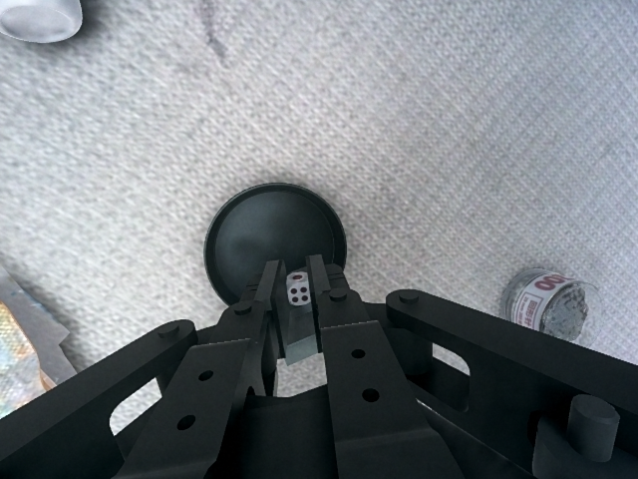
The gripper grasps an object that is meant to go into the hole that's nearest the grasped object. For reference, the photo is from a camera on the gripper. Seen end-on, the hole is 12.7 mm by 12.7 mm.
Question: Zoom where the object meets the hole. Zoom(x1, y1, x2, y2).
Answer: zoom(260, 240, 360, 340)
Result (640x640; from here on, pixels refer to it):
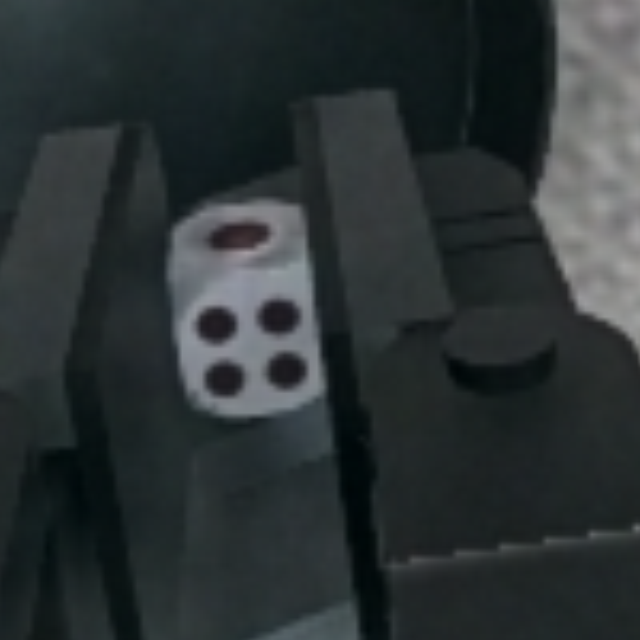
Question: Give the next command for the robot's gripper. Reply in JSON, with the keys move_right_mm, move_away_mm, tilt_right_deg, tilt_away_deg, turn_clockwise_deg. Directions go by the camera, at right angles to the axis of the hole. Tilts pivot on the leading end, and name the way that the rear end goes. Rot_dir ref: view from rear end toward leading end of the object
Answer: {"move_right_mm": 0.1, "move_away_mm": -0.2, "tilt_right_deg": -8, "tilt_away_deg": -9, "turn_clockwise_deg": -13}
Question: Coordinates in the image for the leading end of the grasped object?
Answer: (260, 375)
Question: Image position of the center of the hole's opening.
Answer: (273, 406)
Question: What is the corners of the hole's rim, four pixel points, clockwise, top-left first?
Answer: (167, 385), (330, 321), (385, 430), (209, 501)
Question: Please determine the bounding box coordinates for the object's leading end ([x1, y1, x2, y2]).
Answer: [181, 324, 343, 429]
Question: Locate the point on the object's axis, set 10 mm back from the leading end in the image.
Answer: (241, 248)
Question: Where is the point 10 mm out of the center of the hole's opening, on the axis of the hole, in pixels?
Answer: (238, 299)
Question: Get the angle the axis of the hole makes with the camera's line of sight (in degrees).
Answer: 48°
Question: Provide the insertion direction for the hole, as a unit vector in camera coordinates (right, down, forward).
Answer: [0.21, 0.84, 0.50]
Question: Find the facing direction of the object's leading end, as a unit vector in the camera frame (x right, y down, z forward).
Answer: [0.11, 0.93, 0.35]
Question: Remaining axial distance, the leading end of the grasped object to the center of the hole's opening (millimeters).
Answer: 3.0 mm
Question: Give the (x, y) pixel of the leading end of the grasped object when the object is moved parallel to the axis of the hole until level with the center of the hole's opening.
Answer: (270, 405)
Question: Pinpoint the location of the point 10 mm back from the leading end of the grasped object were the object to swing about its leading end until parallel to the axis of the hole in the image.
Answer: (225, 265)
